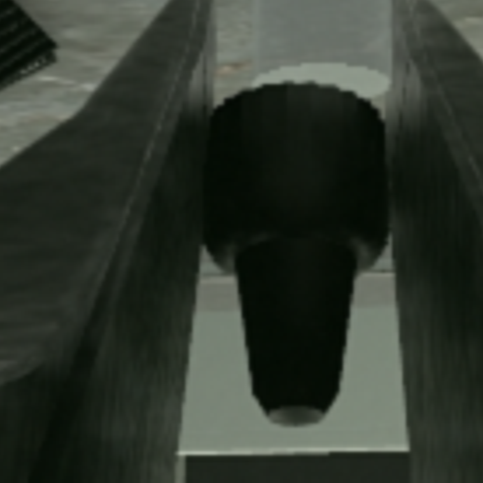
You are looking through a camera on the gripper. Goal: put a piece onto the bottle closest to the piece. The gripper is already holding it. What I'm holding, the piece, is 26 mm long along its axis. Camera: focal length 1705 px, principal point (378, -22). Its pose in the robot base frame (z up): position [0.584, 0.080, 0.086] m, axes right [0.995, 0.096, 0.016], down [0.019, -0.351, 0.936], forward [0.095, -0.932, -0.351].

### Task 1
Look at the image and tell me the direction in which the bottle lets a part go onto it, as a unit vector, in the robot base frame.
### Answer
[0.00, 0.00, -1.00]

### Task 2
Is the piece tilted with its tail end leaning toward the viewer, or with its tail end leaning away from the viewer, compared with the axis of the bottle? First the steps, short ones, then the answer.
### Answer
If it were straight, the piece would be seen about 74° from end-on
It's seen about 61° from end-on
Its tail end leans 74 - 61 = 13° toward the viewer, so its leading end points away from the viewer
Answer: Toward

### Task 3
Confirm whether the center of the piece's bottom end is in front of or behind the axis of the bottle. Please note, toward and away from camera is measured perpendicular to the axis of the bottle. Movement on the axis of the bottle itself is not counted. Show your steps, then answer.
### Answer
Leading end at (295, 125), bottle at (321, 84)
Gap along the axis ≈ 2.7 mm
Pushed straight on, it lands at (295, 95)
Its miss has a component of 10.3 px away from the viewer
Scale that way ≈ 3.42 px/mm
Offset = 10.3 / 3.42 = 3.0 mm
Answer: Behind

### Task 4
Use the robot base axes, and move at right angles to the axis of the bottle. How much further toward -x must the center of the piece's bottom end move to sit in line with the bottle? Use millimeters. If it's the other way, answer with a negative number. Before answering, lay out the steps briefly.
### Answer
Move to the right ≈ 2.2 mm, along [1.00, 0.06, 0.00]
Move away from the viewer ≈ -3.0 mm, along [0.06, -1.00, 0.00]
x: 2.2 × 1.0 + -3.0 × 0.06 = 2.0 mm
Answer: -2.0

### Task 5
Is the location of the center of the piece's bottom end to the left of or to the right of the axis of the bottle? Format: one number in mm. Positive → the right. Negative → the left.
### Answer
-2.2

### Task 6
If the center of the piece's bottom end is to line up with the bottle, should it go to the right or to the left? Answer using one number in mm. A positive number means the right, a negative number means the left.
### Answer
2.2

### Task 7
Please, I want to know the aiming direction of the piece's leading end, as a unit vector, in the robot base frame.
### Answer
[0.01, -0.23, -0.97]

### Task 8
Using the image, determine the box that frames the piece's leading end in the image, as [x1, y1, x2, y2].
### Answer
[206, 80, 385, 167]

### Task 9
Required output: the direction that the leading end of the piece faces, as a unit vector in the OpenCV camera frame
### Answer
[-0.03, -0.83, 0.56]

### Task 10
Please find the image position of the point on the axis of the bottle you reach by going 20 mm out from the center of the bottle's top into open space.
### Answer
(322, 323)

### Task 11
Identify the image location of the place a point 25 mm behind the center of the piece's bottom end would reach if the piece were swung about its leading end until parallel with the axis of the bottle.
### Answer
(295, 427)
